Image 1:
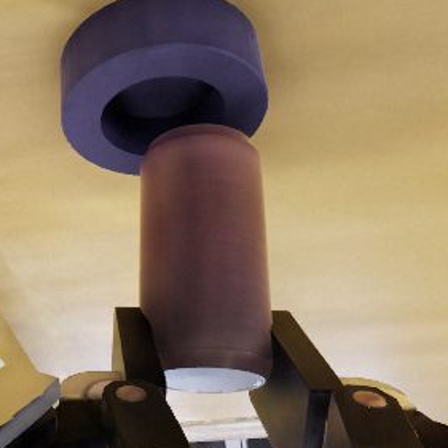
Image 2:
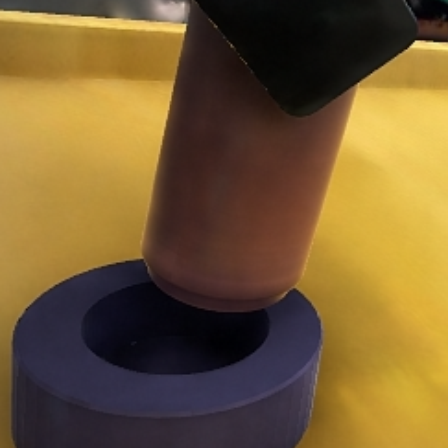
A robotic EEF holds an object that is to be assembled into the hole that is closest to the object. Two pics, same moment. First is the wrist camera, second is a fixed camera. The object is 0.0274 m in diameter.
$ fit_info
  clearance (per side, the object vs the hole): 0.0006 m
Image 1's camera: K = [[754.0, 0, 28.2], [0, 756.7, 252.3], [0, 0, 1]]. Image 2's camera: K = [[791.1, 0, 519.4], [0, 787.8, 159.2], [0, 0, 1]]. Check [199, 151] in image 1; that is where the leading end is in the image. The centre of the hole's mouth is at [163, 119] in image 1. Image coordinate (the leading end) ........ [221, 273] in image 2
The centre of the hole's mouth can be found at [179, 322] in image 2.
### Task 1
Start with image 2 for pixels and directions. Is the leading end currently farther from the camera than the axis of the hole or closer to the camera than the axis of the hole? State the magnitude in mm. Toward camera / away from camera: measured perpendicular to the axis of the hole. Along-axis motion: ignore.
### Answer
9.6 mm farther
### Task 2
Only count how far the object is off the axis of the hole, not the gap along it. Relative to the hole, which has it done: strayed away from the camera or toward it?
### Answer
away
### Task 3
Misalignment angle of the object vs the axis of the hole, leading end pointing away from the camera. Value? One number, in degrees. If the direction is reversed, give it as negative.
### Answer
+3
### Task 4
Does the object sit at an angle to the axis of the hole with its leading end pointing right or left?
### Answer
left
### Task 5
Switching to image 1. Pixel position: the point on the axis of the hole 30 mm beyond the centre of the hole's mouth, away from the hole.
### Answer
[174, 233]
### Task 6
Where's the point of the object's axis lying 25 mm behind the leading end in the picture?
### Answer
[202, 250]
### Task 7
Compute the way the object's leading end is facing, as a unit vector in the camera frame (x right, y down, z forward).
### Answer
[0.06, -0.92, 0.38]
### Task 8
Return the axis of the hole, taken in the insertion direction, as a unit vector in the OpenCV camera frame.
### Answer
[0.00, -0.88, 0.48]
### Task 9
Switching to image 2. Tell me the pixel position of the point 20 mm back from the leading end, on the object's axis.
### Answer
[246, 173]
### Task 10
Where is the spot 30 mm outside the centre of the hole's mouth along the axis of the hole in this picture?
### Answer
[194, 154]
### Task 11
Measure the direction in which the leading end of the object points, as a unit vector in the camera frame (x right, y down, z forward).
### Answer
[-0.33, 0.89, 0.32]
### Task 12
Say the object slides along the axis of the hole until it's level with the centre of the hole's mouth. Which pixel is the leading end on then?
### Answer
[219, 293]
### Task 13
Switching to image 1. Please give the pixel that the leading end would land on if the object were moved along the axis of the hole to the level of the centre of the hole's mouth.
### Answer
[197, 136]
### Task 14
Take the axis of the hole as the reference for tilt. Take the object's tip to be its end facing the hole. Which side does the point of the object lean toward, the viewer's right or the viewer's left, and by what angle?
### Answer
The viewer's right, 5°
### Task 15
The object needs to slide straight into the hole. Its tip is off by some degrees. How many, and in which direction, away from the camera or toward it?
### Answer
5 degrees, toward the camera.
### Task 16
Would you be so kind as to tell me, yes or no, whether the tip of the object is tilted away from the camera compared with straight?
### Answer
No
